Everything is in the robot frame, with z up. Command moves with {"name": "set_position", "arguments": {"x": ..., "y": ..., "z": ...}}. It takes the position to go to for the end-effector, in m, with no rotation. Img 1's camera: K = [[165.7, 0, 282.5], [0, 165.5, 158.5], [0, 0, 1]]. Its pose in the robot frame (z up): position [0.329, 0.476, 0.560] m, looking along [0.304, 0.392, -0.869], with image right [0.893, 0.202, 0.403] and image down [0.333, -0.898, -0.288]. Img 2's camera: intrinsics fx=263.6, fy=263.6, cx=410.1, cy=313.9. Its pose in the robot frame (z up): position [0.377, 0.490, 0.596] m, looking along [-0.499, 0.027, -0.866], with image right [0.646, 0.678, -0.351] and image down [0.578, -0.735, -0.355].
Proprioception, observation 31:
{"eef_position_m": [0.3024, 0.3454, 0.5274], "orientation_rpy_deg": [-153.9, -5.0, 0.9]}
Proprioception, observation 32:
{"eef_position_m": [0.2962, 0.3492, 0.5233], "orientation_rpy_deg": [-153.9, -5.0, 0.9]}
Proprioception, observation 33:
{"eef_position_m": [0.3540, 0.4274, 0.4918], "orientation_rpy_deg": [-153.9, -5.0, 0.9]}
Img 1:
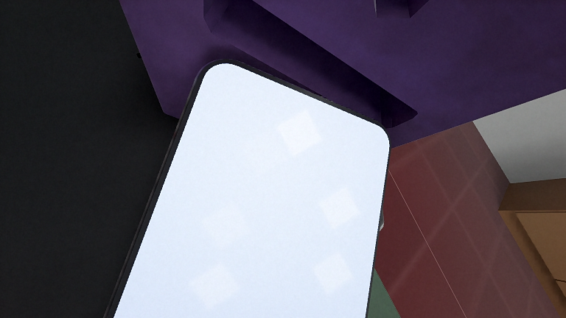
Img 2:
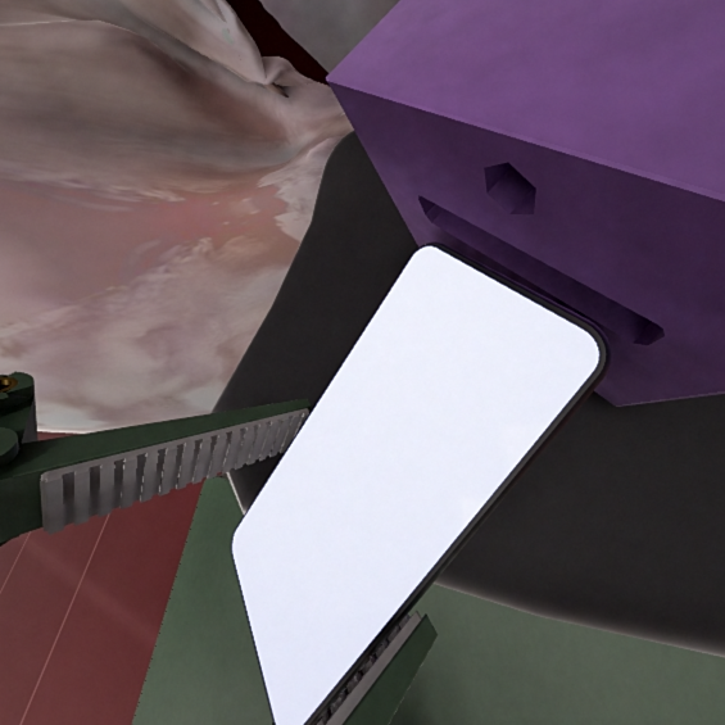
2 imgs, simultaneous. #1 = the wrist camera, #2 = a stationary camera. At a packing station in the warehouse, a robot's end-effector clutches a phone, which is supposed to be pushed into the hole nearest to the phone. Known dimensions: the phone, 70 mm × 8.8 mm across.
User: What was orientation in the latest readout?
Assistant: [-153.9, -5.0, 0.9]
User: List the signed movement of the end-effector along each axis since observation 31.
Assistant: [0.0516, 0.0820, -0.0356]
